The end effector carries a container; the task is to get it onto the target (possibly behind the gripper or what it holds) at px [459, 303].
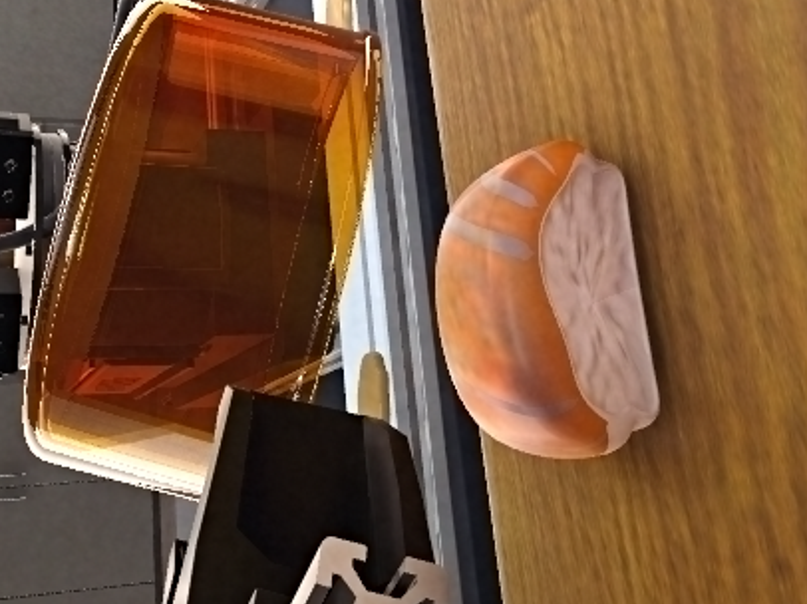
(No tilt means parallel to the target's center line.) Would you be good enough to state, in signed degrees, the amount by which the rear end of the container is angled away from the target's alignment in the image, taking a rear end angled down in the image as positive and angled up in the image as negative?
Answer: -14°

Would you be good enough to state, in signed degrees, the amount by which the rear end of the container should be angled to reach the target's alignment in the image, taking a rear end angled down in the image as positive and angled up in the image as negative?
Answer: +14°

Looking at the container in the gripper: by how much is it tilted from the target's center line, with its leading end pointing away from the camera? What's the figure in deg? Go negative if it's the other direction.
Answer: -13

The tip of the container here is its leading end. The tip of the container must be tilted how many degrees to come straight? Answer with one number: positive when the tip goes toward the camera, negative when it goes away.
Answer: -13°
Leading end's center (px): (311, 270)
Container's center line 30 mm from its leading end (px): (143, 228)
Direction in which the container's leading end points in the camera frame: [0.97, 0.25, 0.09]
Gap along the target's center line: 29.0 mm
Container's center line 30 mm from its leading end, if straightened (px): (139, 270)
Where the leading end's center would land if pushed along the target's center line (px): (459, 269)
